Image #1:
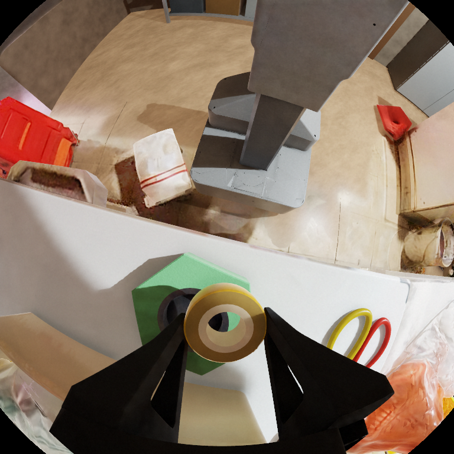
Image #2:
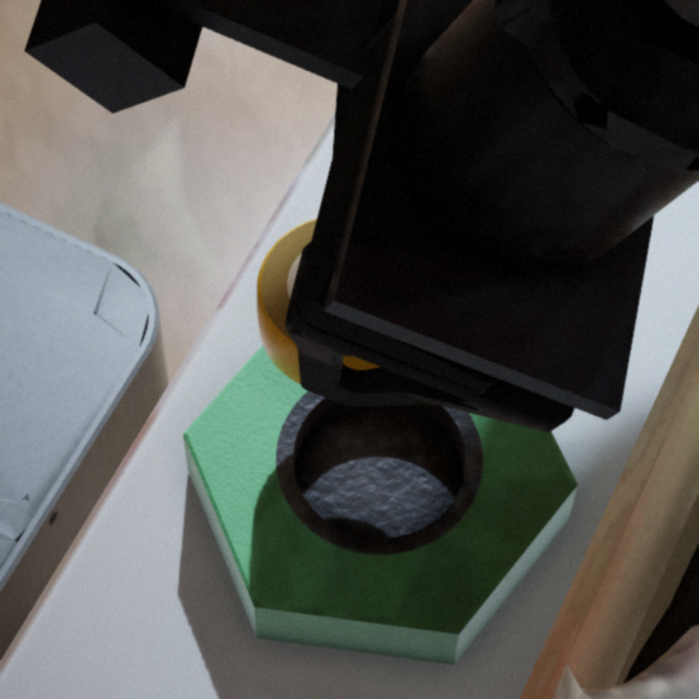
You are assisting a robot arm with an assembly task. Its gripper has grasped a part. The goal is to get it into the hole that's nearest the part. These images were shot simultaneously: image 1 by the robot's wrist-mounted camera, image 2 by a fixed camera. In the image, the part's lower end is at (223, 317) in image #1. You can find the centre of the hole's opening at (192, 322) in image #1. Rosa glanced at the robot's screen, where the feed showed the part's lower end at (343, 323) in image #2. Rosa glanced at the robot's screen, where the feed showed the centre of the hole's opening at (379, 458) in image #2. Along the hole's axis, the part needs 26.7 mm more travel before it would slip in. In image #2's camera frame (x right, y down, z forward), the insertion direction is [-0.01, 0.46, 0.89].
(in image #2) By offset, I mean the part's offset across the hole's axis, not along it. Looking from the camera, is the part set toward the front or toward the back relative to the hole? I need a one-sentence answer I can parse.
It is set toward the back.
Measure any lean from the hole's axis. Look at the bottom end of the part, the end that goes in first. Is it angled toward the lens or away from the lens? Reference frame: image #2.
toward
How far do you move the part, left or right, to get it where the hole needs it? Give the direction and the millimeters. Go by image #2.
11 mm right
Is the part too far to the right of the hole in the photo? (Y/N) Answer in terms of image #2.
N
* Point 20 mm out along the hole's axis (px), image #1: (188, 333)
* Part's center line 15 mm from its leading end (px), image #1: (225, 327)
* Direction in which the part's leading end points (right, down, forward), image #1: [-0.09, 0.08, 0.99]
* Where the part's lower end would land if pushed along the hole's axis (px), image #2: (342, 370)
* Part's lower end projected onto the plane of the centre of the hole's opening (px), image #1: (222, 303)
